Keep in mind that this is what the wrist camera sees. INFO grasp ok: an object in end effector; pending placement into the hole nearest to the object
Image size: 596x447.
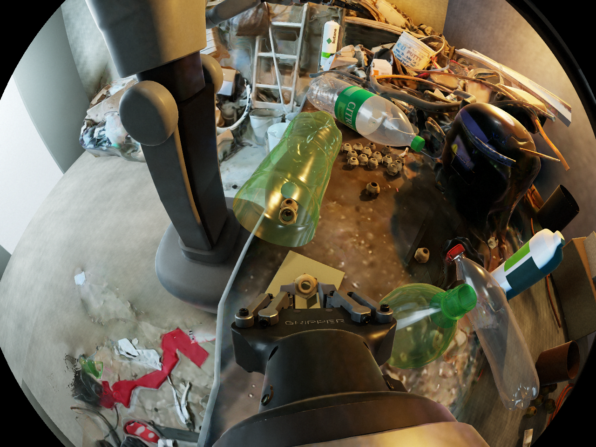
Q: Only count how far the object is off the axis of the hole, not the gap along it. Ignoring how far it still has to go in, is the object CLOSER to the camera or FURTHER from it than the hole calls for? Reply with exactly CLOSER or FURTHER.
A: FURTHER

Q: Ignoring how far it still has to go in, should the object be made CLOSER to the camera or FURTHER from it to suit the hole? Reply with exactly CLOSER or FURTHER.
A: CLOSER

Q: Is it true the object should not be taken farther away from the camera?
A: Yes

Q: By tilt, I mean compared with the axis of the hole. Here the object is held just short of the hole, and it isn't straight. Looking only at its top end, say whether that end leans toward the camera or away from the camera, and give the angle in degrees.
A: Toward the camera, 14.3°
